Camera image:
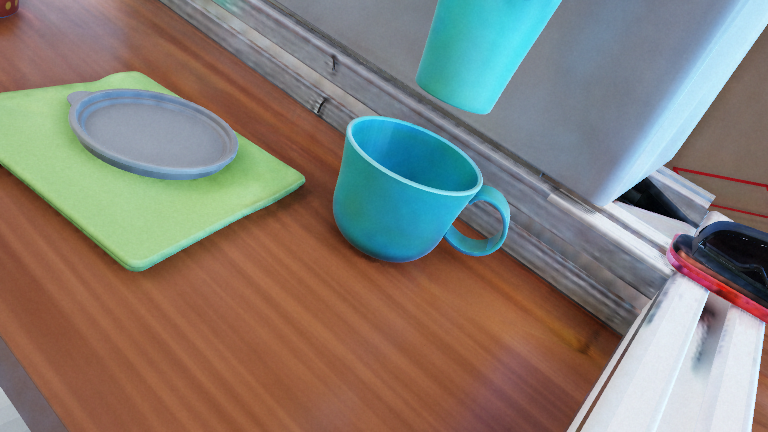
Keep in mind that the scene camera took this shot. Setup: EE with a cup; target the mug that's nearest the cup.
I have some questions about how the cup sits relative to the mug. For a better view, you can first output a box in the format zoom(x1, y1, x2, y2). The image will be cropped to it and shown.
zoom(250, 0, 620, 370)
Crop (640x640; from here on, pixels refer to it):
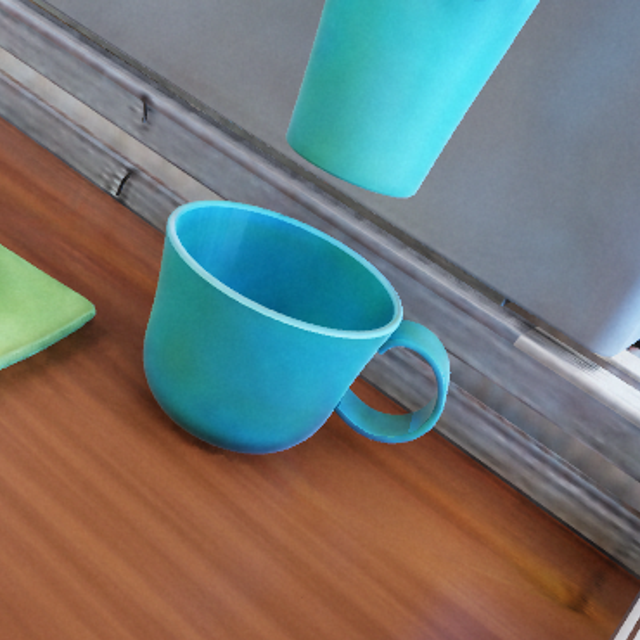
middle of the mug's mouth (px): (288, 261)
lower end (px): (349, 166)
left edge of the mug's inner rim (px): (180, 213)
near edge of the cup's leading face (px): (342, 182)
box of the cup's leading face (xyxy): [283, 135, 414, 200]
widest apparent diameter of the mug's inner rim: 238 px
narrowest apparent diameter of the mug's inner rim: 89 px
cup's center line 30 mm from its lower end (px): (411, 28)
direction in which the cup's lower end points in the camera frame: [-0.36, 0.82, 0.44]

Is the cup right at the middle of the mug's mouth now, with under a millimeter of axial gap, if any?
no
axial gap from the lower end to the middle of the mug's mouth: 27.8 mm
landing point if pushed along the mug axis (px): (298, 278)

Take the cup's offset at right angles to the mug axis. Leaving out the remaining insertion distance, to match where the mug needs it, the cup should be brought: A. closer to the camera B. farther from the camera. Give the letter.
B

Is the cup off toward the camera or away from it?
toward

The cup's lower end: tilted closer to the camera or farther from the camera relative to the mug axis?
closer

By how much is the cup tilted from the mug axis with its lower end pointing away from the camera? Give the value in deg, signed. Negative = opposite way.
-3

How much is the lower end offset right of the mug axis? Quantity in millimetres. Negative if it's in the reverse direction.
3.6
